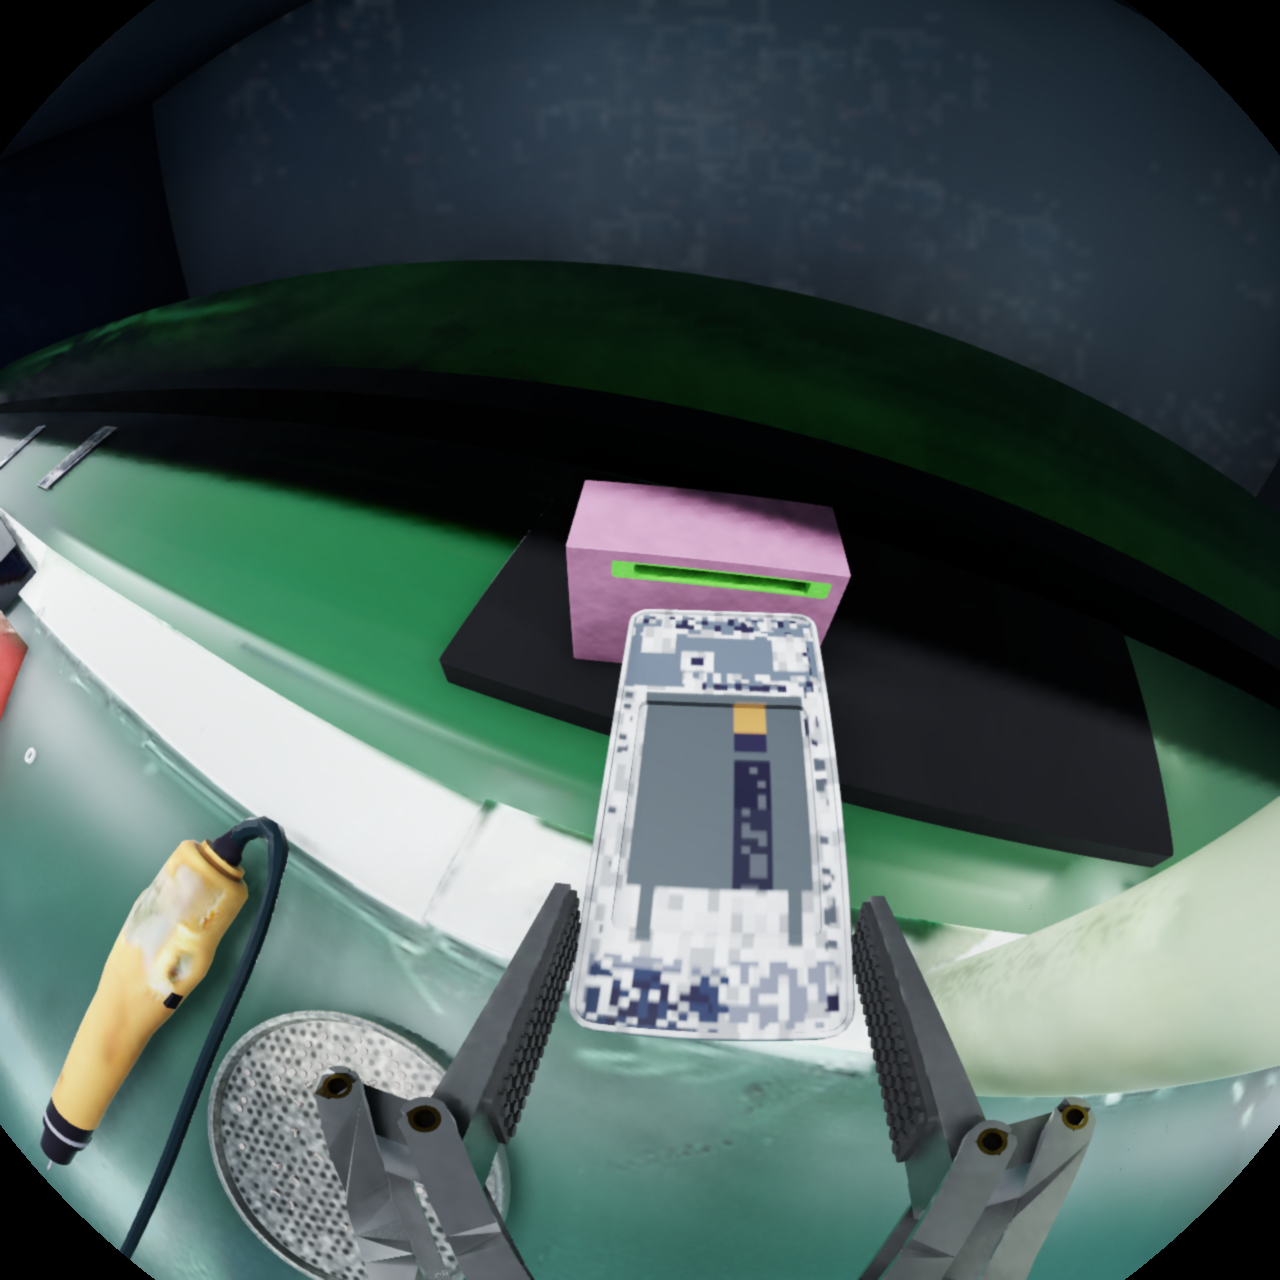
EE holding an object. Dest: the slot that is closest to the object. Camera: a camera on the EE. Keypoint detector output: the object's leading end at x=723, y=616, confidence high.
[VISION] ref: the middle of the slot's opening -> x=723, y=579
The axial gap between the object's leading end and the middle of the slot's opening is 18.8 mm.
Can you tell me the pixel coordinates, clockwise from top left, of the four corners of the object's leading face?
x=639, y=607, x=806, y=613, x=804, y=624, x=640, y=619
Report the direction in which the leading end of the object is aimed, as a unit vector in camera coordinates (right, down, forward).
[0.10, -0.71, 0.69]
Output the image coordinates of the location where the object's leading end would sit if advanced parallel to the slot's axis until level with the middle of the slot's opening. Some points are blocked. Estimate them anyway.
x=722, y=585
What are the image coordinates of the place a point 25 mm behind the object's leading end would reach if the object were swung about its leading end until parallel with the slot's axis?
x=723, y=661
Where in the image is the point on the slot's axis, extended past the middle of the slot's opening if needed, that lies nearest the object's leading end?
x=723, y=610
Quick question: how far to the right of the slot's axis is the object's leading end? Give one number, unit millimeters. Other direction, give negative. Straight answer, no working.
-0.2
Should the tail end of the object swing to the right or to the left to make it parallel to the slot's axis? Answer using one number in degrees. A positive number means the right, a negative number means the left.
0
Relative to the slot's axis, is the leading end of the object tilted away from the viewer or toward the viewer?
away
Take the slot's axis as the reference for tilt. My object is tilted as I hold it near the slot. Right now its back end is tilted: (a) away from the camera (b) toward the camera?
b
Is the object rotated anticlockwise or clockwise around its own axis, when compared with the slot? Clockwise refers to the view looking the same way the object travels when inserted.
anticlockwise
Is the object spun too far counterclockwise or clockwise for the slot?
Counterclockwise
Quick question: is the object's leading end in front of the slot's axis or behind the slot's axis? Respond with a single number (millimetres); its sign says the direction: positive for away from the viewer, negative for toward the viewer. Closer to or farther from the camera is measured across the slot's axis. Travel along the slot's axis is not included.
+3.9
